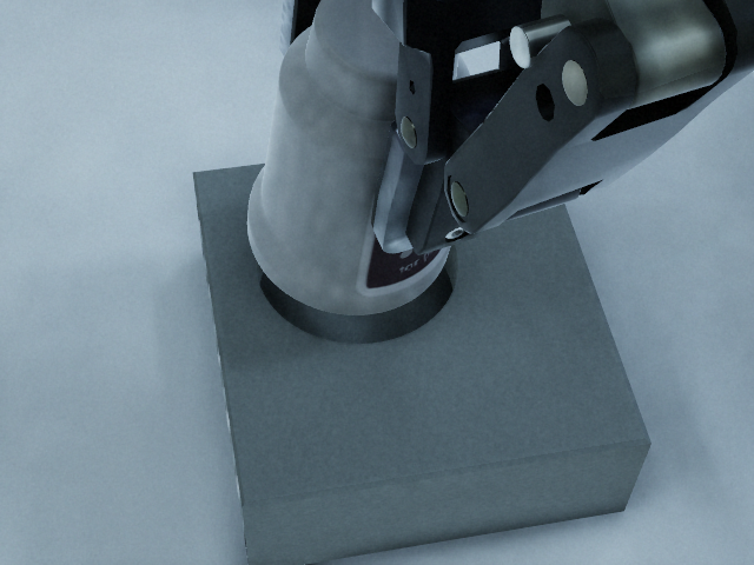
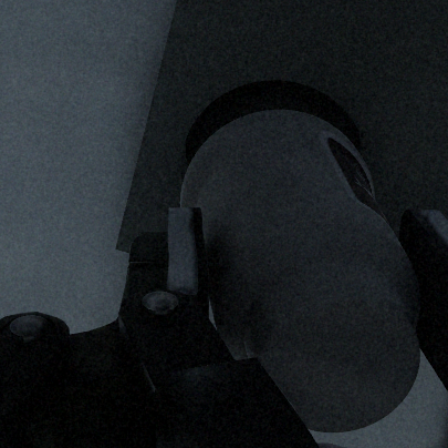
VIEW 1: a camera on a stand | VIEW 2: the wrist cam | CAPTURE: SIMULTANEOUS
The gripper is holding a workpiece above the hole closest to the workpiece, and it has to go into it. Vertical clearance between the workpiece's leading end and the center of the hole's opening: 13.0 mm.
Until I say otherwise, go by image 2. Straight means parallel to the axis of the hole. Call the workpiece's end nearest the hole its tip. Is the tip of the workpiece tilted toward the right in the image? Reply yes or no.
no
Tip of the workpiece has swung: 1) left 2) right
1
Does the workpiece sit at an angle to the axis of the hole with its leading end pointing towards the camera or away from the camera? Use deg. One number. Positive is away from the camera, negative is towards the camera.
2
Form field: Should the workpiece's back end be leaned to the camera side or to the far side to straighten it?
The back end should be leaned 2° to the far side.
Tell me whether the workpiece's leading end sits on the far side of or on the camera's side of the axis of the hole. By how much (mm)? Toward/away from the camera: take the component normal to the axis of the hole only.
2.5 mm to the far side
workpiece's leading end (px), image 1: (349, 230)
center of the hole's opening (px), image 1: (357, 260)
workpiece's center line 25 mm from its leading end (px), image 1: (361, 165)
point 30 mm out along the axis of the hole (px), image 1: (359, 176)
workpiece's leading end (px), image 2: (273, 199)
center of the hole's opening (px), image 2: (272, 169)
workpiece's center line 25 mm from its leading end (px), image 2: (289, 243)
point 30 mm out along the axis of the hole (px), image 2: (273, 220)
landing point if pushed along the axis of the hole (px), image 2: (273, 178)
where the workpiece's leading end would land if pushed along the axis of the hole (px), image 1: (348, 265)
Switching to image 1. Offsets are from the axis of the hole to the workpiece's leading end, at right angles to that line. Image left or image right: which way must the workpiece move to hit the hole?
Image right
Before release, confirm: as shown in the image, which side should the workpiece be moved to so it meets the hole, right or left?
Right
